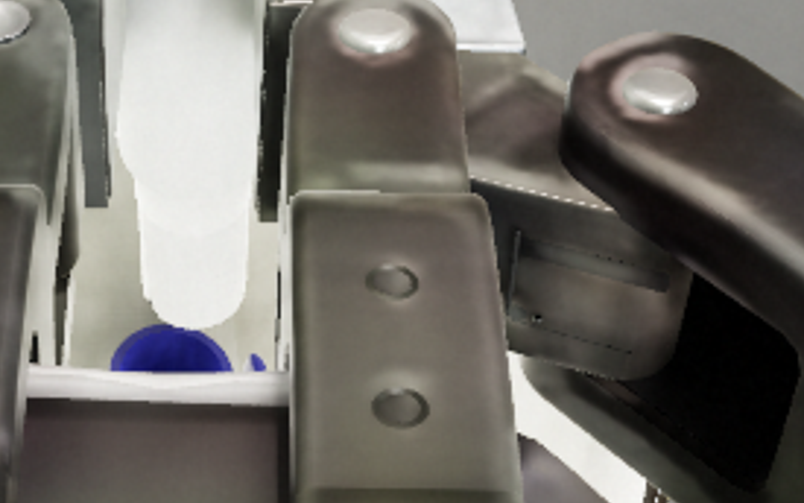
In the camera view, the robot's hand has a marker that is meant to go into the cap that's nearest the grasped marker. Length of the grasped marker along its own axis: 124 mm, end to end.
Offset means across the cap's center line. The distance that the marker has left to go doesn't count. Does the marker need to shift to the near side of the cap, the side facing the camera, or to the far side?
near

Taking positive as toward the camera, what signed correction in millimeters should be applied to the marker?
+1.9 mm

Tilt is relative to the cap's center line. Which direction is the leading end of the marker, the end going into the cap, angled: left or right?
right

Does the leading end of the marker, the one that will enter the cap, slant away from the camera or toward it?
away

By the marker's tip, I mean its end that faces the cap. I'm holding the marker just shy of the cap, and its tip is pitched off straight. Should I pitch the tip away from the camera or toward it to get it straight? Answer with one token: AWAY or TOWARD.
TOWARD

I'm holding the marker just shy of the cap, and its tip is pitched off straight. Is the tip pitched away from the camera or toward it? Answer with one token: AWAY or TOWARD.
AWAY
